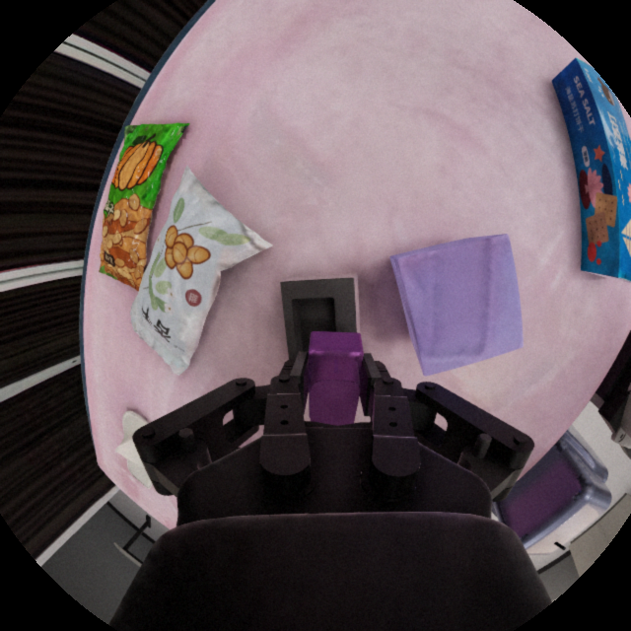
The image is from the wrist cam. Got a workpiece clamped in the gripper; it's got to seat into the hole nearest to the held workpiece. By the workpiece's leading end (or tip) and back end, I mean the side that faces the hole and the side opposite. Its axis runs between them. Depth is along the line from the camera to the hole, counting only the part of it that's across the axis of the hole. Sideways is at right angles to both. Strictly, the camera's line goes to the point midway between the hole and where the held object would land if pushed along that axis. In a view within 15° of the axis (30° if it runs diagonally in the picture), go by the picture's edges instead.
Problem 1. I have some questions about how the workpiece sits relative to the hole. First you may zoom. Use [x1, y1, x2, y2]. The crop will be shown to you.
[230, 240, 410, 420]
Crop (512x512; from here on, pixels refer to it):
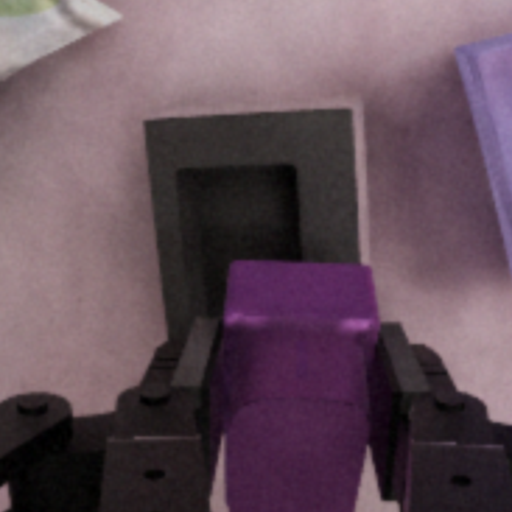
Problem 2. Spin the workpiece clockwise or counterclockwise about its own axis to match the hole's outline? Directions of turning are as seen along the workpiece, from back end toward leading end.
Counterclockwise
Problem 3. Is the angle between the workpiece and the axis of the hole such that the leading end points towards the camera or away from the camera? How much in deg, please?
12° towards
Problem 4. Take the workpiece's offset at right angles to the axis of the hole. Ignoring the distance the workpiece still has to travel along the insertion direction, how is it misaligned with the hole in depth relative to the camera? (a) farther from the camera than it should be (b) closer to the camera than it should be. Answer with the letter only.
a
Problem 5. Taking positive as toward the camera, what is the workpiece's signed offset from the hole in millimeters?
-4.4 mm
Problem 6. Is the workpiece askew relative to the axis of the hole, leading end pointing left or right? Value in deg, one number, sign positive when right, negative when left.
-15
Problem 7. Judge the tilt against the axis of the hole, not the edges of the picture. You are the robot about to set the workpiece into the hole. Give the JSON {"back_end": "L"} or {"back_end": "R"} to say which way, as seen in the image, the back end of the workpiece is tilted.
{"back_end": "R"}
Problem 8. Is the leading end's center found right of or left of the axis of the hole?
Right
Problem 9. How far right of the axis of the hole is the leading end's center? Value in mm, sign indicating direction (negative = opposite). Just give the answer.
+20.0
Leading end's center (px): (293, 371)
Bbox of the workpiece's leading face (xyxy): [229, 258, 373, 458]
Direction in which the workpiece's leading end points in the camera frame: [0.05, -0.52, 0.85]
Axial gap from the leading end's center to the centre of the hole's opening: 20.6 mm
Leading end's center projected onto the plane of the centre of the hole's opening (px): (306, 336)
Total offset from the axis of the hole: 20.5 mm
